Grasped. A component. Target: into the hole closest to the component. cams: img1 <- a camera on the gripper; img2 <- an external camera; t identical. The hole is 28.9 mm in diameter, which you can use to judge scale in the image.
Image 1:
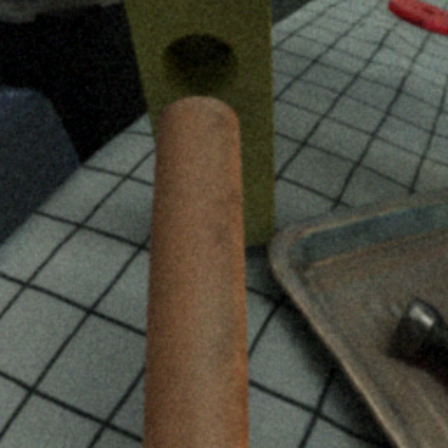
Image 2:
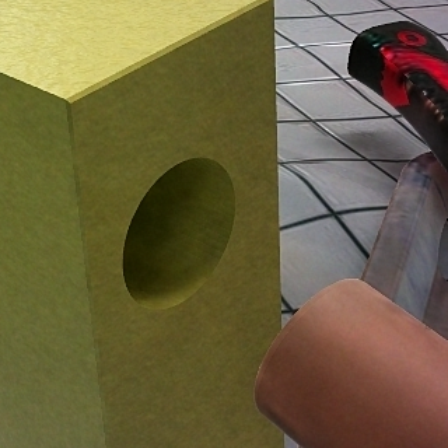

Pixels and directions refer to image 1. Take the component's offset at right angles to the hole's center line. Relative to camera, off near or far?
Far
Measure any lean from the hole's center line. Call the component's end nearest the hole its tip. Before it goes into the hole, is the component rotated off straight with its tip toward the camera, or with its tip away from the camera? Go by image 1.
It's rotated with its tip toward the camera.
